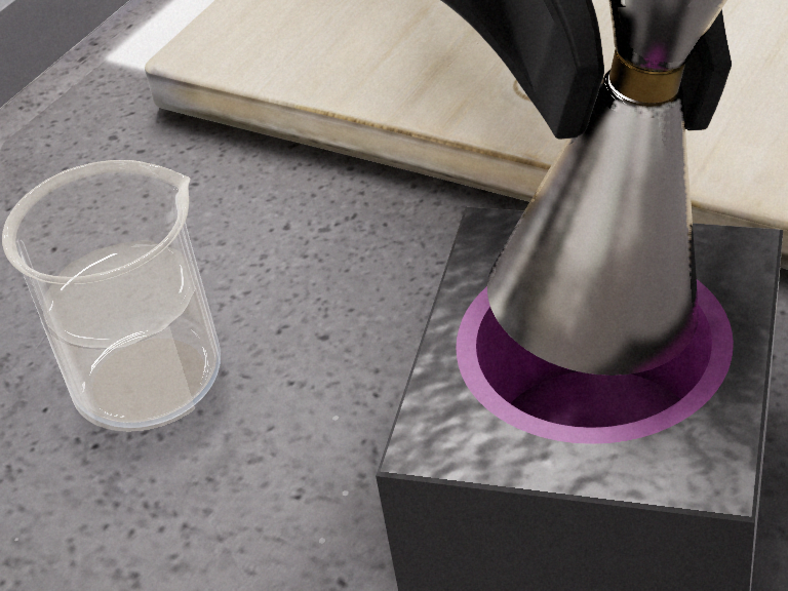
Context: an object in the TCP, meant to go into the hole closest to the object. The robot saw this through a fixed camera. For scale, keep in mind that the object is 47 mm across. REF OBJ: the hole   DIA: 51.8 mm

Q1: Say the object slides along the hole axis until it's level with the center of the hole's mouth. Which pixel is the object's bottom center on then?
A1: (593, 321)
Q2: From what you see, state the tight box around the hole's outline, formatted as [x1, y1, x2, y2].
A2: [476, 261, 711, 426]
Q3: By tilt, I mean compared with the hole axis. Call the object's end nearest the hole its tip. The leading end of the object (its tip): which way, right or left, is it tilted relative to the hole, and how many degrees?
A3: Left, 11°
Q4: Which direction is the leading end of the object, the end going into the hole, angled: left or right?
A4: left
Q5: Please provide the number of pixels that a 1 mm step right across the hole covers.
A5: 4.5
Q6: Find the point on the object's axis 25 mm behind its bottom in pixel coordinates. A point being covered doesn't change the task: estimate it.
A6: (612, 212)
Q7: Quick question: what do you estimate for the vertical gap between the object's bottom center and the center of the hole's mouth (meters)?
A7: 0.007
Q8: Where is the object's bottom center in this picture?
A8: (592, 298)
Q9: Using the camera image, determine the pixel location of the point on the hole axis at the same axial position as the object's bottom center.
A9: (591, 316)
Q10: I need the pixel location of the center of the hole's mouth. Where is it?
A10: (592, 339)
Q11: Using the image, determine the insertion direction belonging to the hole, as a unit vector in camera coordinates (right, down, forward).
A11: [0.12, 0.73, 0.68]
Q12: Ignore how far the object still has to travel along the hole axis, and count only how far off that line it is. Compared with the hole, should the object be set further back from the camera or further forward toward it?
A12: Further forward
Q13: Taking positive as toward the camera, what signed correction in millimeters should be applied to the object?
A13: +6 mm
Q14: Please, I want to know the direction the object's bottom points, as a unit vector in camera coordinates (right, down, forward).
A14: [-0.08, 0.72, 0.69]
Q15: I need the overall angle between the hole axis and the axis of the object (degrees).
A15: 11
